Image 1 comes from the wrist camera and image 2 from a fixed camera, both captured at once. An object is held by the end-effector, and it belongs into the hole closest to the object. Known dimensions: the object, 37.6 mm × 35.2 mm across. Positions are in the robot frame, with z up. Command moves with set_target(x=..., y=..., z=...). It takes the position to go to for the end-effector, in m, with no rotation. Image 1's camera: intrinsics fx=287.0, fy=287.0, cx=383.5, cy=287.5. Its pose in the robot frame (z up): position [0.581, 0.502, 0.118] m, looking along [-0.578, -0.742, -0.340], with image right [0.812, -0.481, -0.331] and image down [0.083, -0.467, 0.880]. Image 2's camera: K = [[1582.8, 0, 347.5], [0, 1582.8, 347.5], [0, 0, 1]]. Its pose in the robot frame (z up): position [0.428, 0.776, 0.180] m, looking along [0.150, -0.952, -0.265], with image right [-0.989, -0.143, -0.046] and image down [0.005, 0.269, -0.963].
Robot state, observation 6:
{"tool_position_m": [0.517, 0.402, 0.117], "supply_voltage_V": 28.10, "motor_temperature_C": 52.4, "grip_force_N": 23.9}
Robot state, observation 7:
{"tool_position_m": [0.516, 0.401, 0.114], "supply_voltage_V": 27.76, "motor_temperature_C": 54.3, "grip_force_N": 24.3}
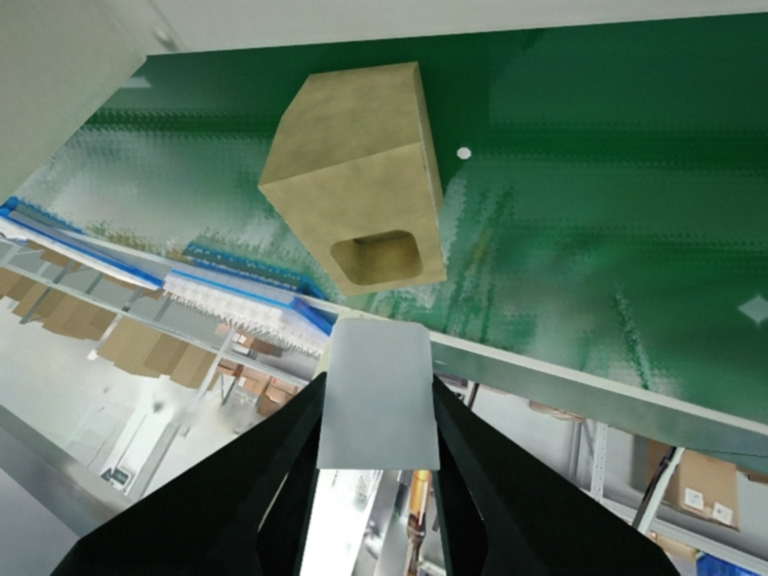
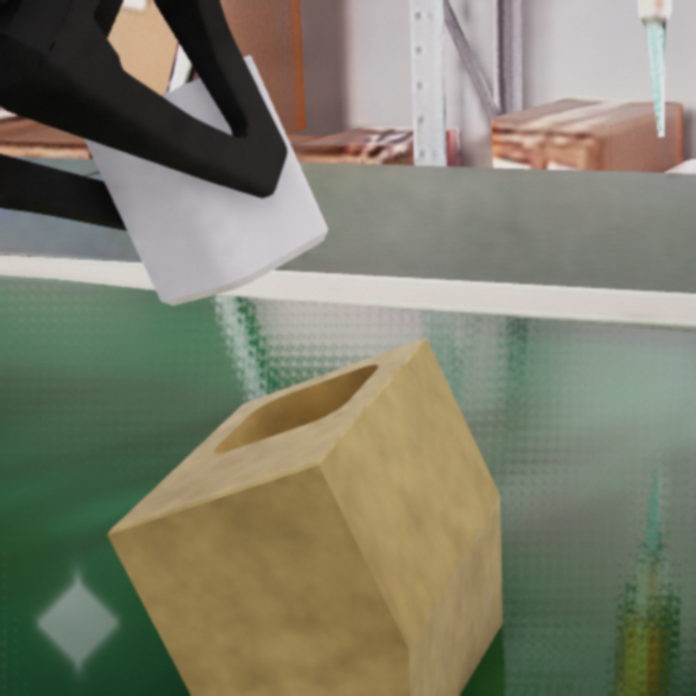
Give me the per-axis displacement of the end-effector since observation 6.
[-0.001, -0.001, -0.003]
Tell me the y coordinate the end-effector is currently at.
0.401 m
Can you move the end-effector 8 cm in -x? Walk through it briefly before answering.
Now at [0.516, 0.401, 0.114]
Move by [-0.080, 0.000, 0.000]
x: 0.516 - 0.080 = 0.436
y: 0.401 + 0.000 = 0.401
z: 0.114 + 0.000 = 0.114
Final answer: set_target(x=0.436, y=0.401, z=0.114)
